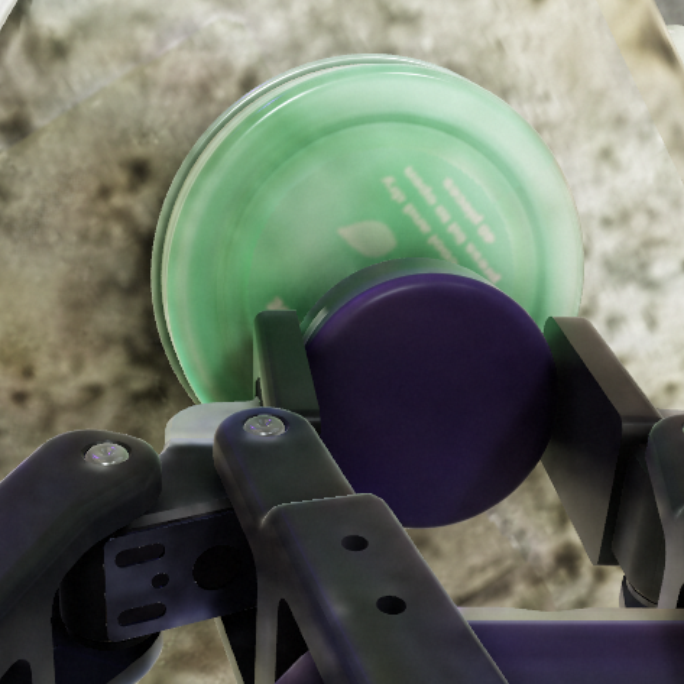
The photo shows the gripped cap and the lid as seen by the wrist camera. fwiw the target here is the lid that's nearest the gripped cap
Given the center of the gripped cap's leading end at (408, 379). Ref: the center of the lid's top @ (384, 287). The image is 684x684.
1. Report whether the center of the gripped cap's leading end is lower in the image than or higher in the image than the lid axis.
Lower

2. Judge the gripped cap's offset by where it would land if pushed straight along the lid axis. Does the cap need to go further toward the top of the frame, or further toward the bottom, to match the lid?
Further toward the top

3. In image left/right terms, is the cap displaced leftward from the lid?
No

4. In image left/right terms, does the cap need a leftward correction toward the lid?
Yes
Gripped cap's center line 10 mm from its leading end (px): (422, 398)
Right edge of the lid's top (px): (587, 280)
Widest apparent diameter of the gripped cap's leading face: 251 px
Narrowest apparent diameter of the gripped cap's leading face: 233 px
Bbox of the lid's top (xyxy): [170, 65, 586, 489]
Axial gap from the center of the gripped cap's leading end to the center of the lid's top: 3 mm
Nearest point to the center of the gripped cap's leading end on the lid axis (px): (390, 291)
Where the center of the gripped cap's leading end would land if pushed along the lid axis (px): (402, 373)
